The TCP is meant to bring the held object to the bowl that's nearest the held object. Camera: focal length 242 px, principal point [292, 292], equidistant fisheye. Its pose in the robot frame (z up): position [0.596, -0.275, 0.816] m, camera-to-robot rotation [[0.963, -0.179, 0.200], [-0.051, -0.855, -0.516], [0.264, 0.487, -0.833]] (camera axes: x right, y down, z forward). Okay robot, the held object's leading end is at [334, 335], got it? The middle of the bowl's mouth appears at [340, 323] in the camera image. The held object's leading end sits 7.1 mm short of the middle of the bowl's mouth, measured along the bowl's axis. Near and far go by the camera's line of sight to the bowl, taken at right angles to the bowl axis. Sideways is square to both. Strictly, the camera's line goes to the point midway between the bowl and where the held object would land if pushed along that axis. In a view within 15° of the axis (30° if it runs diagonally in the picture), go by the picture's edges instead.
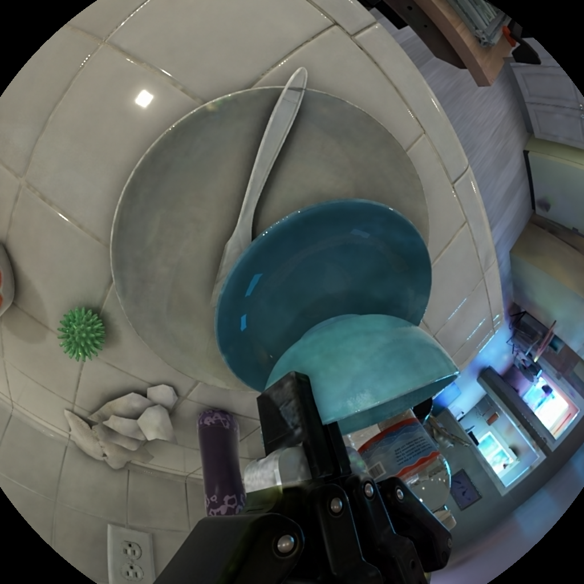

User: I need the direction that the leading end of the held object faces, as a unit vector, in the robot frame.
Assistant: [0.05, 0.30, -0.95]
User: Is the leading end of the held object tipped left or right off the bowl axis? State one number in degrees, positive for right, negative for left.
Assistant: 11
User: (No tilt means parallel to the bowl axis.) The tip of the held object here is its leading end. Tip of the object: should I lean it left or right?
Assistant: Left.
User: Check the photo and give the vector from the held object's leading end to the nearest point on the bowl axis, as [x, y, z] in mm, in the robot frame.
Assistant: [7.2, 1.8, 0.0]
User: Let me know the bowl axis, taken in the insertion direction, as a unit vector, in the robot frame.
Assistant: [0.00, 0.00, -1.00]
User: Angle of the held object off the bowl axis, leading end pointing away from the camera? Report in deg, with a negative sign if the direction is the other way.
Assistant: -14
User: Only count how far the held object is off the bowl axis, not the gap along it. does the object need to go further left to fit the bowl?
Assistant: no
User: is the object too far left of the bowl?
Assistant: yes
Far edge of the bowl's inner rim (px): [371, 373]
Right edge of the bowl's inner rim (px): [428, 259]
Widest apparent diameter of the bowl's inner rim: 228 px
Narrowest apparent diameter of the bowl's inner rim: 173 px
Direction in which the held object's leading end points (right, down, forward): [-0.22, -0.73, 0.65]
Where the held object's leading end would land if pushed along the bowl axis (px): [329, 328]
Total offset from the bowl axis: 7.4 mm
